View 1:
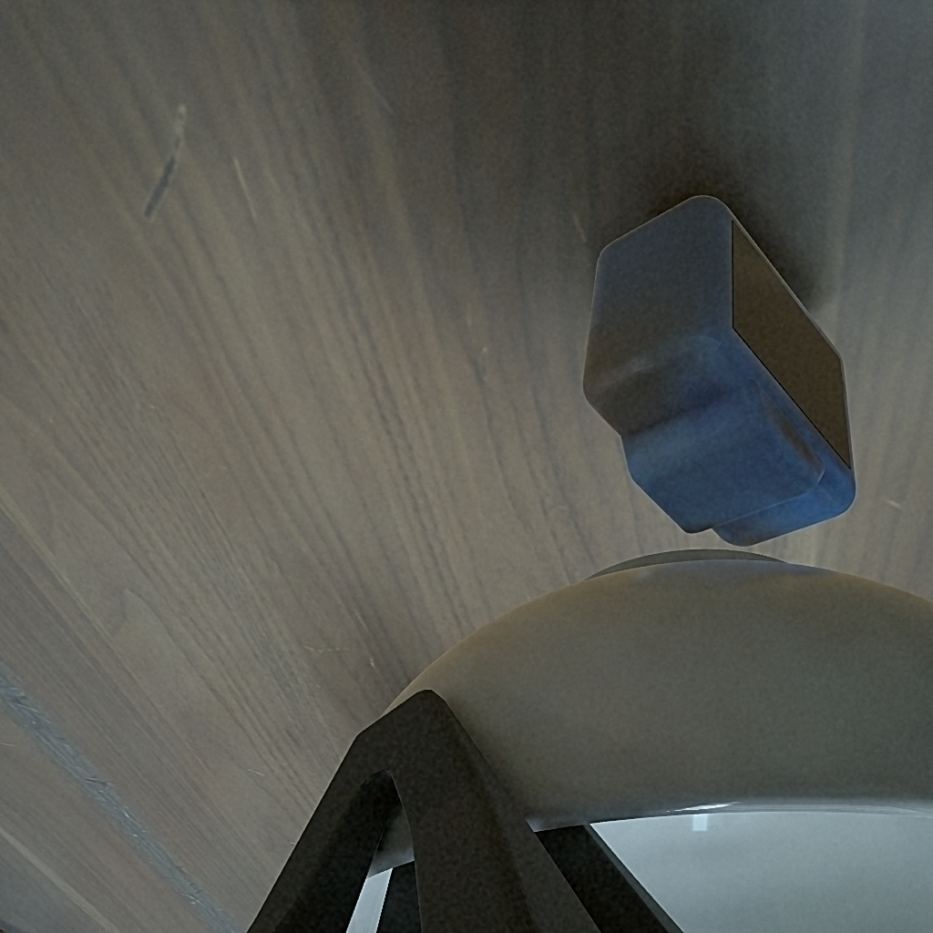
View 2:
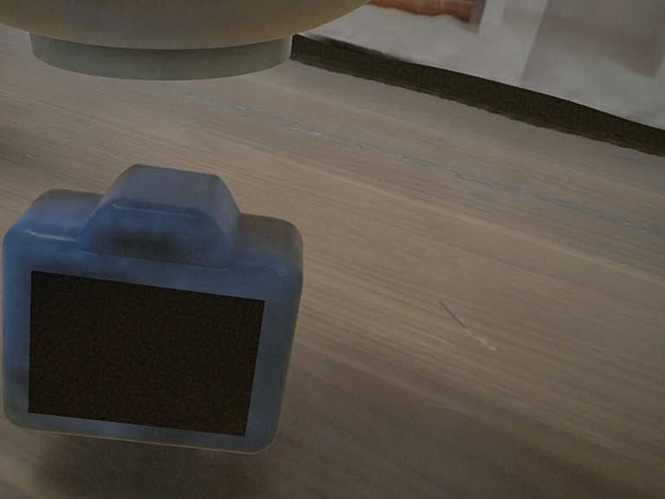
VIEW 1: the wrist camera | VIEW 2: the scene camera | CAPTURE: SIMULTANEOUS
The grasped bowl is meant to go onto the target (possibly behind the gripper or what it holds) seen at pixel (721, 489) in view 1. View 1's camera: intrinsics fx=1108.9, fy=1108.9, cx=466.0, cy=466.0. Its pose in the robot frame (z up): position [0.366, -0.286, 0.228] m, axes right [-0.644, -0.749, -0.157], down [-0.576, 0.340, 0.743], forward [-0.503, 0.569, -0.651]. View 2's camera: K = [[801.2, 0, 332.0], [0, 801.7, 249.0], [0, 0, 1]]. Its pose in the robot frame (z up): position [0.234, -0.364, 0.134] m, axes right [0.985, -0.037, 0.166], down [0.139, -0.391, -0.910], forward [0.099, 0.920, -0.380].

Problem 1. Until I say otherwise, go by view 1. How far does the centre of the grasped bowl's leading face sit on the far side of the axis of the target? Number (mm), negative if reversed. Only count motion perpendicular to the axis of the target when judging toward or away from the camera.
9
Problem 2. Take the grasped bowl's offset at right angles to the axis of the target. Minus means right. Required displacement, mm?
-6 mm
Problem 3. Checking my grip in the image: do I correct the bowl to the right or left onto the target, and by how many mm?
Right, 6 mm
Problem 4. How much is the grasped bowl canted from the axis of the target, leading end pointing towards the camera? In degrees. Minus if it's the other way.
4
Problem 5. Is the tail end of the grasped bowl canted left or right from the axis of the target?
right
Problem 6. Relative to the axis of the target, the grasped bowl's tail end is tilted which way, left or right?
right
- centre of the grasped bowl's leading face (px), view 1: (689, 627)
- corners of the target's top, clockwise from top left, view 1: (631, 483), (759, 432), (814, 496), (688, 540)
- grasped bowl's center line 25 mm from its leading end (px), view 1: (702, 745)
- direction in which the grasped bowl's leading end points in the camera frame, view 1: [0.03, -0.78, 0.62]
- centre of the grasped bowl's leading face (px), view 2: (165, 47)
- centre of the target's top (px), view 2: (168, 185)
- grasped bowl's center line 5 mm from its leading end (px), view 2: (164, 24)
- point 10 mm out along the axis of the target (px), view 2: (172, 142)
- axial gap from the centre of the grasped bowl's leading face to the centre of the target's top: 28 mm
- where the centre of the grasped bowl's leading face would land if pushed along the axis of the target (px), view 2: (154, 169)
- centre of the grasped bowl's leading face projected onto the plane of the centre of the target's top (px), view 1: (693, 517)
